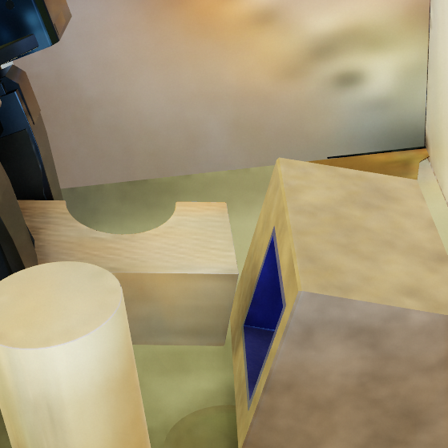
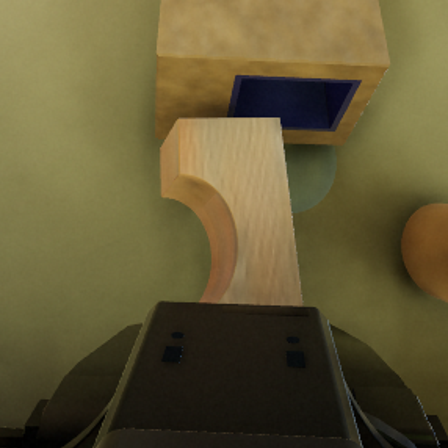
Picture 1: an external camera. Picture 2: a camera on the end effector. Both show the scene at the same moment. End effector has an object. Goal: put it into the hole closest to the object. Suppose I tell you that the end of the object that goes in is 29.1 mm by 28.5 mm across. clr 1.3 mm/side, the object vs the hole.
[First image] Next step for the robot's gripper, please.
Swing the object's rear end 9° up in the image, pivoting on its leading end. Twist it 9° counterclockwise, as seen from its rear end. Move the object 9.9 mm down in the image and 18.8 mm towards the camera. Then guide it straight in.
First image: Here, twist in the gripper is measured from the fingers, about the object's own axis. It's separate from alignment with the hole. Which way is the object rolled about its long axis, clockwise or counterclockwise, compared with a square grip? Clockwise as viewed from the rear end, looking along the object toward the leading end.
clockwise
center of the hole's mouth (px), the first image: (261, 317)
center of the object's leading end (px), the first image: (225, 274)
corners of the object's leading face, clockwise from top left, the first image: (226, 201), (239, 274), (224, 346), (213, 274)
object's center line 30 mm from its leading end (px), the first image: (118, 273)
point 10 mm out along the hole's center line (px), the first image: (223, 310)
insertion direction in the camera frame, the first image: [0.99, 0.17, -0.03]
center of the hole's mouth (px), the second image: (289, 105)
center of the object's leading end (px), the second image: (217, 132)
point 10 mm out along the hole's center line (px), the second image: (291, 138)
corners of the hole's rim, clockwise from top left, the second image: (241, 78), (353, 83), (330, 128), (231, 125)
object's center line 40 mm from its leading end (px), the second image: (229, 293)
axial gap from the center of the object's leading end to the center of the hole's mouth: 8.1 mm
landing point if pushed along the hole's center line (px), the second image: (218, 106)
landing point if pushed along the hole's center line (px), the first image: (254, 279)
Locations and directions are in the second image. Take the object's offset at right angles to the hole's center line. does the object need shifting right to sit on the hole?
yes
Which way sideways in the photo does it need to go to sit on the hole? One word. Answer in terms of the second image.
right
